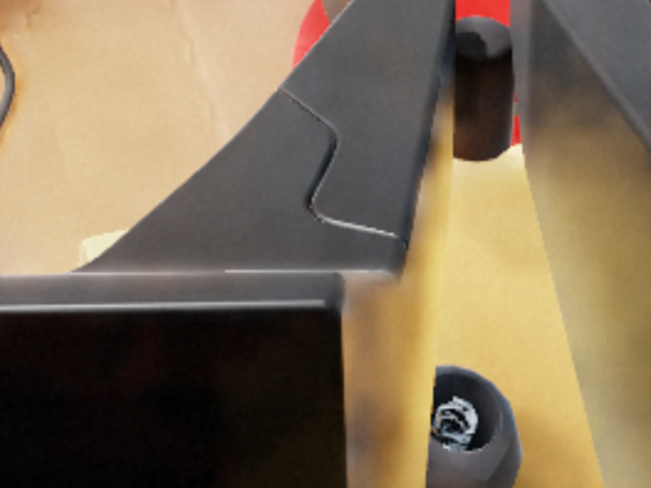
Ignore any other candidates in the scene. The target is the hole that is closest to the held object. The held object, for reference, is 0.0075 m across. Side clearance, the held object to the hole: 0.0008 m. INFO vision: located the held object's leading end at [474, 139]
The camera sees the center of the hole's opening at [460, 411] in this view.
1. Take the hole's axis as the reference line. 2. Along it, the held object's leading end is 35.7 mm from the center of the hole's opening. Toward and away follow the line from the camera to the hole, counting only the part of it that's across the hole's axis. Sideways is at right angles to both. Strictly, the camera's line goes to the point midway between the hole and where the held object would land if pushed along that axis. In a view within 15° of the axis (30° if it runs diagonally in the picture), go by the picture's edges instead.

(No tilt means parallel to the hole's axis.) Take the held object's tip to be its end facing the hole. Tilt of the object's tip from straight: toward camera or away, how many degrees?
Toward, 3°
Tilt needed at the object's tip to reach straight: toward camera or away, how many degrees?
Away, 3°
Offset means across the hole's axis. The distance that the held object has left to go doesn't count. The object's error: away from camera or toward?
Away from the camera.
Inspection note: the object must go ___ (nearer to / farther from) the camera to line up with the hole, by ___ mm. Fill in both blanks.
Nearer to, 5 mm
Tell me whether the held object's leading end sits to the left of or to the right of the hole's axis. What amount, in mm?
Left, 9 mm
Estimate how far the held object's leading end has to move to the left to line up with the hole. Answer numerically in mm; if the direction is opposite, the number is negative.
-9
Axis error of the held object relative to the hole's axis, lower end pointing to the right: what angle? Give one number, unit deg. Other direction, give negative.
14
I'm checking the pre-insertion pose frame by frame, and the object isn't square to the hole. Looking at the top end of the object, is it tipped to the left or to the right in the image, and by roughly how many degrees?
To the left, about 14°
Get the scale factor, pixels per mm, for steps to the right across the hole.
8.9
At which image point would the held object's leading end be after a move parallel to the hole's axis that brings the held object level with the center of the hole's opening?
[402, 343]
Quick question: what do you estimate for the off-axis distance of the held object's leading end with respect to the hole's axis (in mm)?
10 mm
